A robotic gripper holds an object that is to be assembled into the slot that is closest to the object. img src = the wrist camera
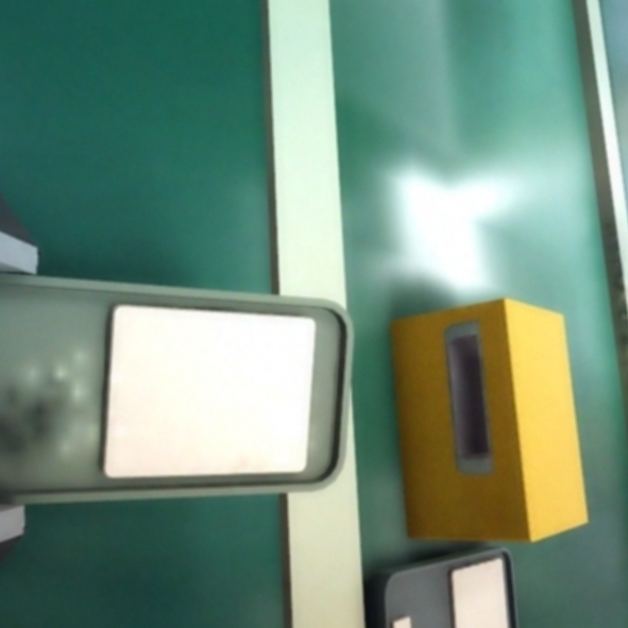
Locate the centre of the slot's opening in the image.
(467, 397)
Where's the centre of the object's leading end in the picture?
(341, 393)
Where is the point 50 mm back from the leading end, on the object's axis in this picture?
(153, 389)
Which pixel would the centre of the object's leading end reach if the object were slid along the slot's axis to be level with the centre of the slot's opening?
(522, 399)
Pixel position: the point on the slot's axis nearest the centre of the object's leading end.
(275, 390)
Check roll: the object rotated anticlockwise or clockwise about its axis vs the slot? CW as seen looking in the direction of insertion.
Clockwise
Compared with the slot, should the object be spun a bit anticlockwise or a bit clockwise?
anticlockwise
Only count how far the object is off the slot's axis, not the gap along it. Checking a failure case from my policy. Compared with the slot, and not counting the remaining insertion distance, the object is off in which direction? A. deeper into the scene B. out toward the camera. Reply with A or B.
B
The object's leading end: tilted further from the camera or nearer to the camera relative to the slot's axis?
Nearer
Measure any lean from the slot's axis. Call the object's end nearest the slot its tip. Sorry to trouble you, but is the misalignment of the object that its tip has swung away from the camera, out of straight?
No
